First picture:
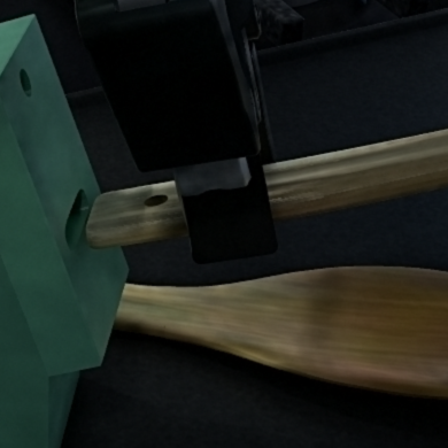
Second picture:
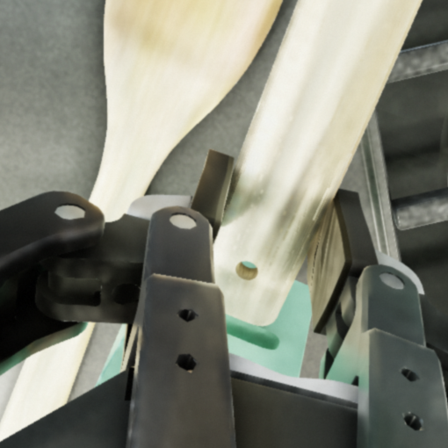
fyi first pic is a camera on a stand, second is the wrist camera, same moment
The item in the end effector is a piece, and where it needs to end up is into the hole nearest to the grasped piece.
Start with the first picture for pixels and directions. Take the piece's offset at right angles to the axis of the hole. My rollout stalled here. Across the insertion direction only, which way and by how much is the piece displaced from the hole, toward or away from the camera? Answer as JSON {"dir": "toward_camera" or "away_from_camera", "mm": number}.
{"dir": "away_from_camera", "mm": 4}
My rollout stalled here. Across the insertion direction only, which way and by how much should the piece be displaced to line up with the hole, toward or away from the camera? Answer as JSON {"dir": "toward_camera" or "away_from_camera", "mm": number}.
{"dir": "toward_camera", "mm": 4}
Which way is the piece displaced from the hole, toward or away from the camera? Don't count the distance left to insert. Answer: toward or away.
away
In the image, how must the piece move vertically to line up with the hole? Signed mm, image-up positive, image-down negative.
+2 mm
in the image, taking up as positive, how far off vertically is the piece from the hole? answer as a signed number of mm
-2 mm
